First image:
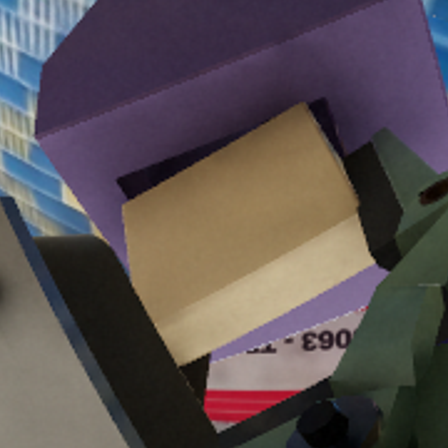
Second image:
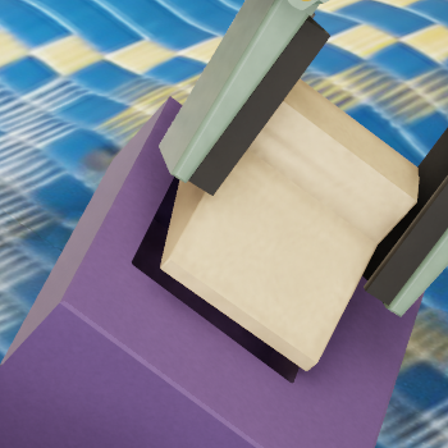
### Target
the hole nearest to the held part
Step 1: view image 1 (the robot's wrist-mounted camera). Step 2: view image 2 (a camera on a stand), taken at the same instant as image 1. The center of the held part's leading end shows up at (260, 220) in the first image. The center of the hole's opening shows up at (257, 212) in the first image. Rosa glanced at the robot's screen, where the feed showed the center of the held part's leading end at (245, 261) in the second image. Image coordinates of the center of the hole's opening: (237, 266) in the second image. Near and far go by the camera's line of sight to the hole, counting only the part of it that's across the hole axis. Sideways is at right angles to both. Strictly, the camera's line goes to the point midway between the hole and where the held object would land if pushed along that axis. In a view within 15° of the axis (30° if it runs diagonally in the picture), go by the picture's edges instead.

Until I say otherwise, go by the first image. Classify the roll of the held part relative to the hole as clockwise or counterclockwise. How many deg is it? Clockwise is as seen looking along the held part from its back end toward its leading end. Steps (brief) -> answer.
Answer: Across its leading end, its midline runs from (176, 266) to (347, 170)
Matched to the hole, that would run from (169, 258) to (352, 179)
So it's rolled about 8° counterclockwise
=> counterclockwise, 8°
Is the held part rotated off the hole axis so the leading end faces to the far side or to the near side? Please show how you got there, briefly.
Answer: Leading end at (260, 220)
30 mm back along its center line: (293, 308)
If it were straight, that would be at (286, 315)
The difference has a component of 4.8 px to the near side
At about 2.84 px/mm, that's 4.8 / 2.84 = 1.7 mm
Its back end leans asin(1.7 / 30) = 3° that way, so its leading end points to the far side
=> far side
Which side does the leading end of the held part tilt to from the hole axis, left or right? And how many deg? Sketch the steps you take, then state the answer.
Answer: Leading end at (260, 220)
30 mm back along its center line: (293, 308)
If it were straight, that would be at (286, 315)
The difference has a component of 8.0 px right
At about 4.79 px/mm, that's 8.0 / 4.79 = 1.7 mm
Its back end leans asin(1.7 / 30) = 3° that way, so its leading end points left
=> left, 3°
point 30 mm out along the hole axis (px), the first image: (282, 305)
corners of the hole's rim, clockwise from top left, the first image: (114, 178), (325, 96), (380, 237), (200, 305)
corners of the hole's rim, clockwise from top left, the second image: (185, 154), (336, 269), (292, 384), (130, 263)
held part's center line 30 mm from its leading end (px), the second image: (320, 193)
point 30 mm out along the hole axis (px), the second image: (306, 197)
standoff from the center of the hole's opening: 2.8 mm
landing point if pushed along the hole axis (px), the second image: (238, 267)
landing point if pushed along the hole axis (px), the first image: (258, 212)
